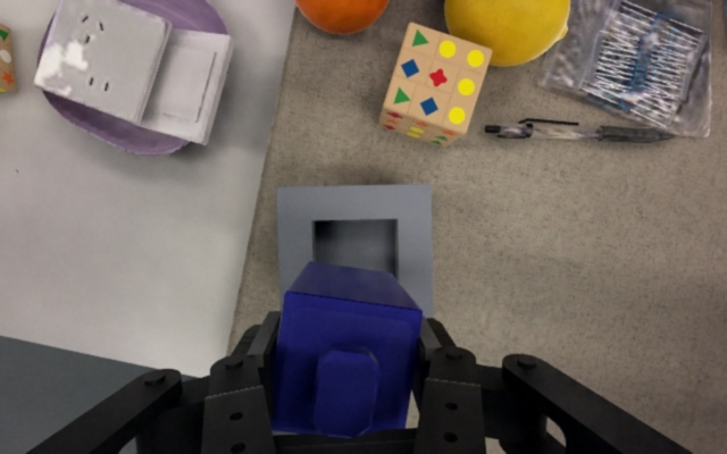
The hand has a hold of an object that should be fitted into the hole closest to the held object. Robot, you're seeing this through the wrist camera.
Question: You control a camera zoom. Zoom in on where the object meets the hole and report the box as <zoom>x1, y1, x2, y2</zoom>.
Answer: <zoom>220, 164, 510, 454</zoom>
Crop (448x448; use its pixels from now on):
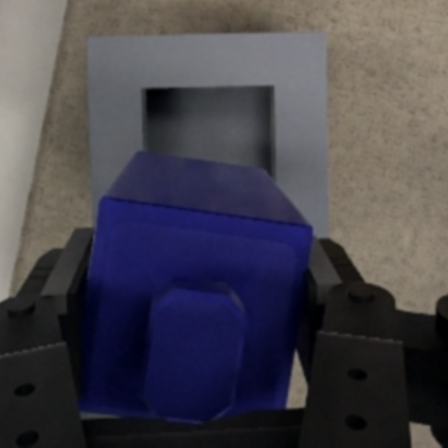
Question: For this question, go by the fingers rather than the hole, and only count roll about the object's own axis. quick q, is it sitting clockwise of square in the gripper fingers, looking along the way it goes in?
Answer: yes
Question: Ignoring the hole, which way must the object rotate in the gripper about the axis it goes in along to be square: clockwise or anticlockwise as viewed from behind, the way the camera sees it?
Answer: anticlockwise
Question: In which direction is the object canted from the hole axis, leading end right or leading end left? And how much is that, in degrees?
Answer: 2° left
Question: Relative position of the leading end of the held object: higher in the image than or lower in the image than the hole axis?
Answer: lower
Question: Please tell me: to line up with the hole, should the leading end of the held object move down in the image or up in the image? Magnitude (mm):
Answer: 21.1 mm up
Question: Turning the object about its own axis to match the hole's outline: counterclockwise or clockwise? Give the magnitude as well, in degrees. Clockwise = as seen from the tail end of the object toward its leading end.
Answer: 10° counterclockwise
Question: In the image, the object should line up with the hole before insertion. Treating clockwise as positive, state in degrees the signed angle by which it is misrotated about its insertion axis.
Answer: +10°
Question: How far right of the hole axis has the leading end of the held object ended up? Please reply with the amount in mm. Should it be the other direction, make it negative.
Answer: -6.1
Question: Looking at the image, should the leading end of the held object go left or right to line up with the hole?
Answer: right
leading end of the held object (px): (191, 224)
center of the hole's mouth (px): (209, 152)
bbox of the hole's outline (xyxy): [140, 84, 277, 220]
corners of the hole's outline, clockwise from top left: (140, 87), (274, 84), (277, 216), (144, 220)
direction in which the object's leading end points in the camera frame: [-0.05, -0.03, 1.00]
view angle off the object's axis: 14°
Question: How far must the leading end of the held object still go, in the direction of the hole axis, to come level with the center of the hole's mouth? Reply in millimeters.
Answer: Hard to tell from nearly end-on: about 13 to 35 mm. A look from the side would help.
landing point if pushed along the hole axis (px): (193, 208)
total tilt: 2°
